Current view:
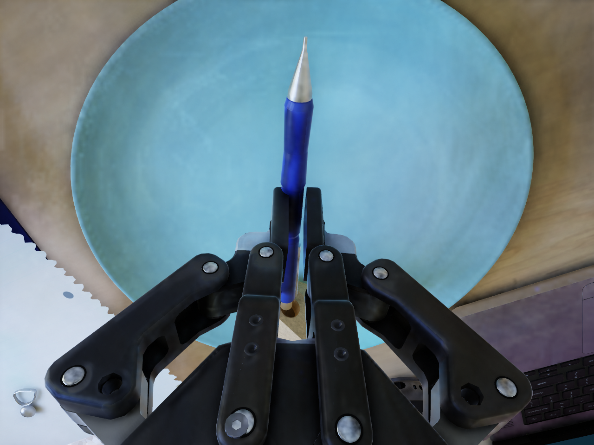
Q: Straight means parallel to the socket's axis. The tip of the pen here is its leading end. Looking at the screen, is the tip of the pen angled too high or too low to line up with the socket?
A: Too low

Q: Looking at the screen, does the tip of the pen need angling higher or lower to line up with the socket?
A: Higher

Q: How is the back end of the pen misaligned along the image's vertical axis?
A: Tilted up

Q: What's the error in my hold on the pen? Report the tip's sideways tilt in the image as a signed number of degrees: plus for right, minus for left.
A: 12°

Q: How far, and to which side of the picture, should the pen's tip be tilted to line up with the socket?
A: 12° to the left

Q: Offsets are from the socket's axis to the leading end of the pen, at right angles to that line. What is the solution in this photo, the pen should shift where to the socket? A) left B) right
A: B

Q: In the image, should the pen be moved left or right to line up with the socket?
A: Right

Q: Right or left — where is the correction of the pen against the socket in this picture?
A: Right
